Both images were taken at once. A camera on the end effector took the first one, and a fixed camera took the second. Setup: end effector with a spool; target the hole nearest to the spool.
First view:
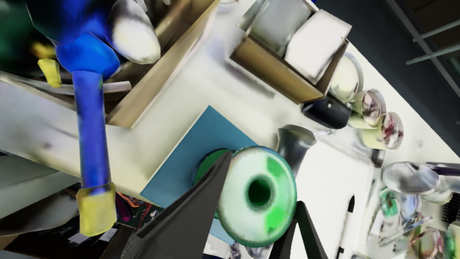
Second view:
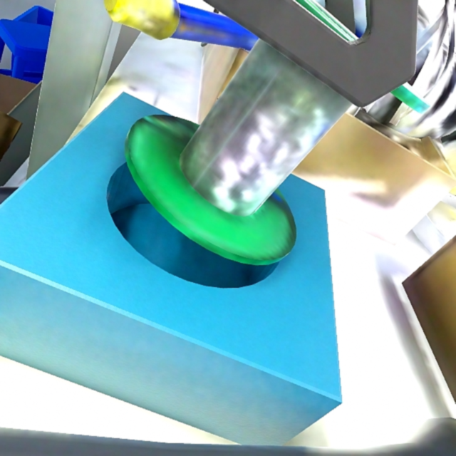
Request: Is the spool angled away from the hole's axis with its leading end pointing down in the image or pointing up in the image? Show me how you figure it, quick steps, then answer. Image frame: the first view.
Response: Leading end at [227, 182]
50 mm back along its center line: [247, 188]
If it were straight, that would be at [245, 198]
The difference has a component of 9.6 px up in the image
At about 1.11 px/mm, that's 9.6 / 1.11 = 8.6 mm
Its rear end leans asin(8.6 / 50) = 10° that way, so its leading end points down in the image
Answer: down
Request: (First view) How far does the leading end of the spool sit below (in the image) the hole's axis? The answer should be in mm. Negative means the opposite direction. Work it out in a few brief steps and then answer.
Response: Leading end at [227, 182], hole at [223, 179]
Gap along the axis ≈ 16.0 mm
Pushed straight in, it lands at [223, 178]
Its miss has a component of 0.1 px up in the image
Scale that way ≈ 0.77 px/mm
Offset = 0.1 / 0.77 = 0.1 mm
Answer: -0.1
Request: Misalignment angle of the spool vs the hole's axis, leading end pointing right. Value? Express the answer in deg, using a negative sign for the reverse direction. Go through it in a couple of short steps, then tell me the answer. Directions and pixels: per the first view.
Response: Leading end at [227, 182]
50 mm back along its center line: [247, 188]
If it were straight, that would be at [245, 198]
The difference has a component of 2.6 px right
At about 1.0 px/mm, that's 2.6 / 1.0 = 2.6 mm
Its rear end leans asin(2.6 / 50) = 3° that way, so its leading end points left
Answer: -3
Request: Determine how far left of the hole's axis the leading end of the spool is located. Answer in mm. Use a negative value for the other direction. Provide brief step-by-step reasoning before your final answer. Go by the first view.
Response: Leading end at [227, 182], hole at [223, 179]
Gap along the axis ≈ 16.0 mm
Pushed straight in, it lands at [223, 178]
Its miss has a component of 0.5 px right
Scale that way ≈ 0.73 px/mm
Offset = 0.5 / 0.73 = 0.7 mm
Answer: -0.7
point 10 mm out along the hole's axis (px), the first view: [225, 181]
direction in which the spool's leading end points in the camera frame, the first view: [-0.38, 0.20, 0.90]
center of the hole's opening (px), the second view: [201, 212]
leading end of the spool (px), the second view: [216, 186]
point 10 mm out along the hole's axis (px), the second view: [209, 195]
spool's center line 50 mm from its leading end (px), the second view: [295, 85]
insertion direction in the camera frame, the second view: [-0.41, 0.68, 0.61]
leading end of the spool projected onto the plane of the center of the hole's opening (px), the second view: [201, 213]
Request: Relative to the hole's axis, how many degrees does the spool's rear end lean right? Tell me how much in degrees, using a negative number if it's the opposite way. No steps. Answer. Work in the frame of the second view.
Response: 9
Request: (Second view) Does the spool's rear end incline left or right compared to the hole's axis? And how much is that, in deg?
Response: right, 9°
